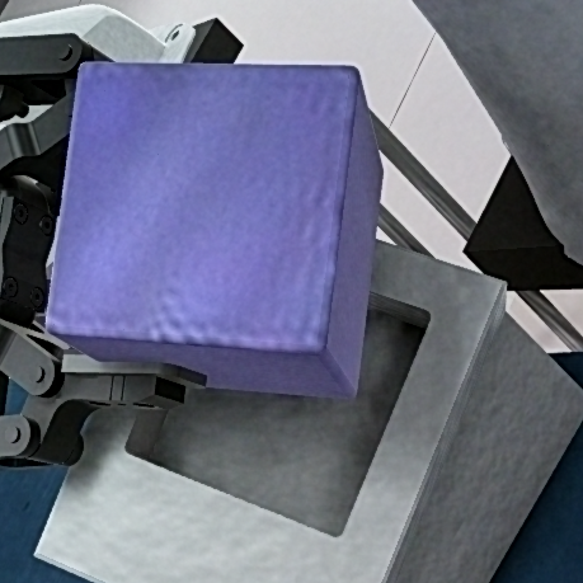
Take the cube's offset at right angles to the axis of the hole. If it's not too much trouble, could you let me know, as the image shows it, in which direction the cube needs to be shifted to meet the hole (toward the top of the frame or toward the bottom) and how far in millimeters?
Toward the bottom of the frame, 32.8 mm
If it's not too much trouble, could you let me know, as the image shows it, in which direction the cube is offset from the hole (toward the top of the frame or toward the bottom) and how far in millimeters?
Toward the top of the frame, 32.8 mm
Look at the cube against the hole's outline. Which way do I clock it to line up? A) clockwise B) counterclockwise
A
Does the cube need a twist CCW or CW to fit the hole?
It needs a 15.4° twist CW.
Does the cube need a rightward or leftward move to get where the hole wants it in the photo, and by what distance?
Rightward, 5.7 mm
